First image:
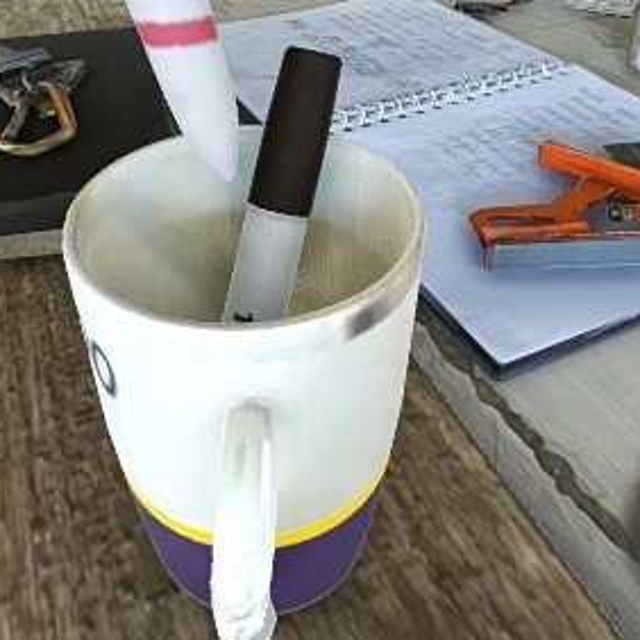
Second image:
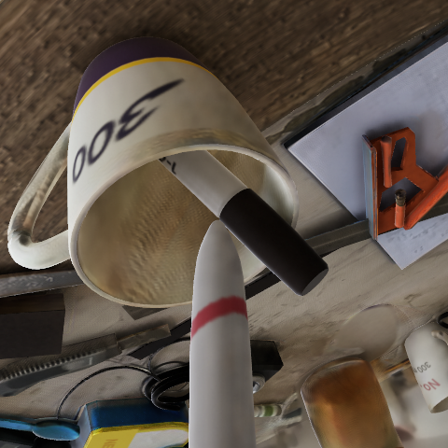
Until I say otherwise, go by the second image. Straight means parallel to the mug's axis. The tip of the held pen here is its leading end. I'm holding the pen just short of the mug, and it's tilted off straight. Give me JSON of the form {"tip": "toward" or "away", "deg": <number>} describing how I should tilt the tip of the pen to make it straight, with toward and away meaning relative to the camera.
{"tip": "toward", "deg": 11.3}
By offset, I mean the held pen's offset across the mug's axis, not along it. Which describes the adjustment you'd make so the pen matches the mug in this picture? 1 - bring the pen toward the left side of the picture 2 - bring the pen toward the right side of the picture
1
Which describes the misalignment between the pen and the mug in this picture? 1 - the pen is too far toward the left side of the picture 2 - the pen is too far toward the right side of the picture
2
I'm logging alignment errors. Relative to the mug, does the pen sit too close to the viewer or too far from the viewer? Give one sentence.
It sits too close to the viewer.
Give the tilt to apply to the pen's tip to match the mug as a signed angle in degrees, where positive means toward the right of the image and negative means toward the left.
-13.4°
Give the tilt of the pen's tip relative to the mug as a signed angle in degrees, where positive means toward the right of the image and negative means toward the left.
+13.4°
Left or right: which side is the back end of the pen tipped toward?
Left
